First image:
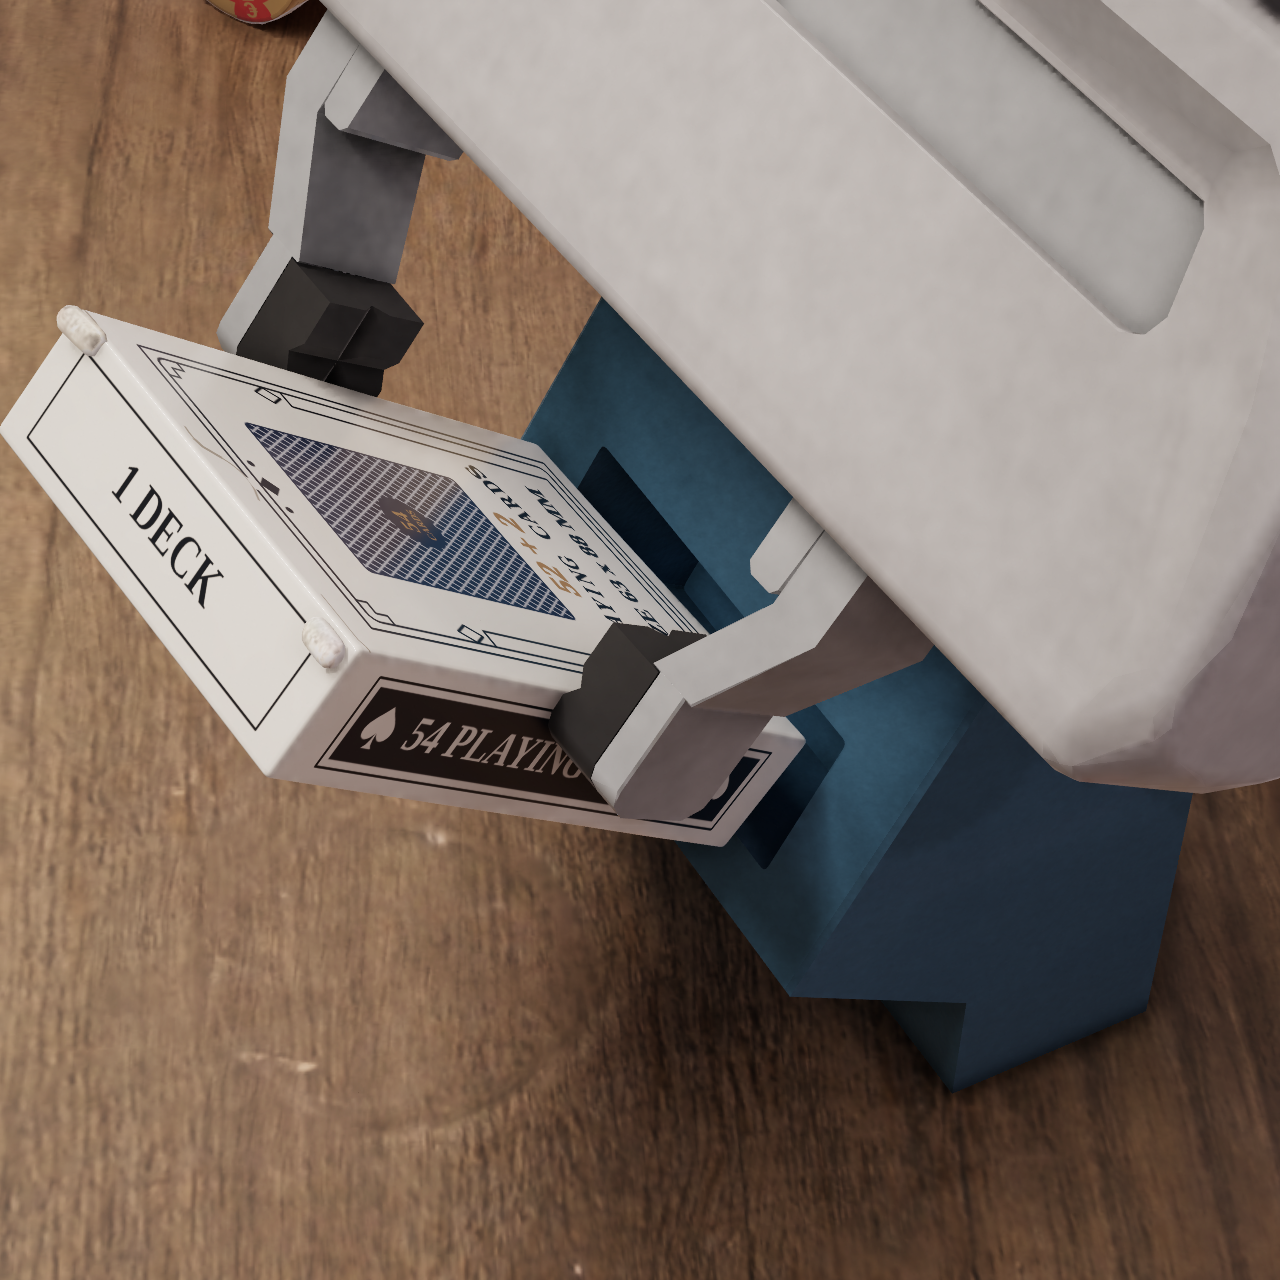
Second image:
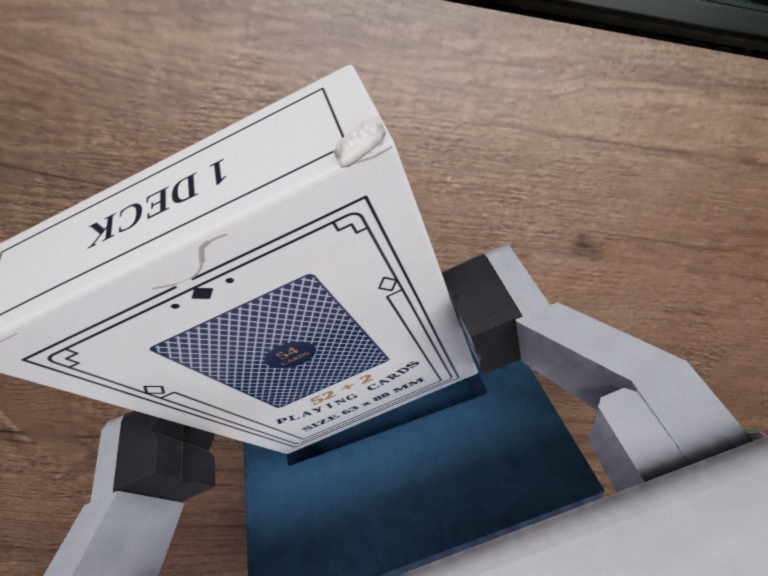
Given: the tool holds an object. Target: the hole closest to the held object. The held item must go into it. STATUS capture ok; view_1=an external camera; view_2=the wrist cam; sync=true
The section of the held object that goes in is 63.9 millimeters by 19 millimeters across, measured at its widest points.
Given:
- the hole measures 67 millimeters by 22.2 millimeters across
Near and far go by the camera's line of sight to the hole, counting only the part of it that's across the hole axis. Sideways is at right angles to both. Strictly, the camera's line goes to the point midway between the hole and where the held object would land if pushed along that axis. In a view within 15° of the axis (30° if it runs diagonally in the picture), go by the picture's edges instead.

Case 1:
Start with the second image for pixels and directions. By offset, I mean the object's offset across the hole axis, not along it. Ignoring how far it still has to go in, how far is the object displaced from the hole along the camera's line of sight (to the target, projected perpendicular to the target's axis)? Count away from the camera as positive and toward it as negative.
-1 mm

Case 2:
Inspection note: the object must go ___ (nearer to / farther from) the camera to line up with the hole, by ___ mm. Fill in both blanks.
Farther from, 1 mm

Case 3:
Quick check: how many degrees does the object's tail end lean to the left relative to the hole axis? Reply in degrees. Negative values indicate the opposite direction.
9

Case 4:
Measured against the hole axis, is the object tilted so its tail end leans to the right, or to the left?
left

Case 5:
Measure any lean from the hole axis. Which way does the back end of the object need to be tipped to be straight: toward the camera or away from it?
The back end needs to be tipped away from the camera.
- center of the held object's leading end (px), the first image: (629, 640)
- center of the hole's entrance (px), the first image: (681, 650)
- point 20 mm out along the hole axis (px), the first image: (571, 636)
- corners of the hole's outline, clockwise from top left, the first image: (603, 443), (847, 743), (764, 871), (531, 566)
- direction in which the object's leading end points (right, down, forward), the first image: [0.58, 0.13, 0.80]
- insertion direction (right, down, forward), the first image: [0.74, 0.10, 0.67]
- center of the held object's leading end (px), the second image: (371, 386)
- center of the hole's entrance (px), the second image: (379, 399)
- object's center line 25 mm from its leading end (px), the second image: (341, 361)
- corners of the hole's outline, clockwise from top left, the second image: (281, 404), (461, 338), (488, 393), (287, 466)
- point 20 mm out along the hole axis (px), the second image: (364, 369)
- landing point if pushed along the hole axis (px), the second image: (379, 401)
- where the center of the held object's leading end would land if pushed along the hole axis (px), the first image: (684, 647)

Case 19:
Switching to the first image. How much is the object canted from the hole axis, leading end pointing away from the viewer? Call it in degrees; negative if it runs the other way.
11

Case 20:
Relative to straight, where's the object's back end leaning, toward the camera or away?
It's leaning toward the camera.
